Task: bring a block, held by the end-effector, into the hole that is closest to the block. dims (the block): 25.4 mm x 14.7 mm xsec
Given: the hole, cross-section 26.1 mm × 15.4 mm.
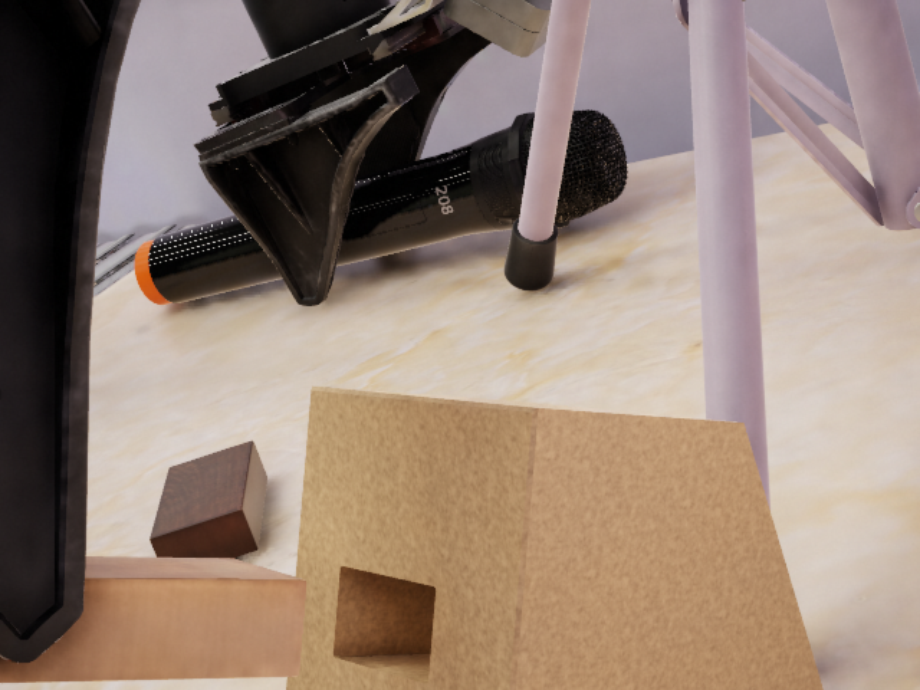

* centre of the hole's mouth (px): [382, 623]
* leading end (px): [267, 615]
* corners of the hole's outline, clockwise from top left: [340, 565], [436, 587], [428, 684], [332, 656]
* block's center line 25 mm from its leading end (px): [115, 615]
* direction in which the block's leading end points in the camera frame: [0.84, 0.07, 0.53]
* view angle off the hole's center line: 53 deg
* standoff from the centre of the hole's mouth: 2.25 cm
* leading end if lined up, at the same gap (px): [266, 625]
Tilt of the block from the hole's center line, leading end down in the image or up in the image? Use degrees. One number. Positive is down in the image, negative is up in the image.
1
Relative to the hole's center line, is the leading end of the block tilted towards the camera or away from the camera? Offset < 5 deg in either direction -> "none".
towards
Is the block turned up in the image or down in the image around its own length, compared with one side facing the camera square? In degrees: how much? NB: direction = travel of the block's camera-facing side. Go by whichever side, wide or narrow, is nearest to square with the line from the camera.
down, 9 deg
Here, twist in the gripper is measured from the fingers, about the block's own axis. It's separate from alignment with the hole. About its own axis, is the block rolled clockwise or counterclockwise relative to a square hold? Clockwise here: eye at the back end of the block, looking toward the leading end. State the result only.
clockwise
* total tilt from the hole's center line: 7 deg
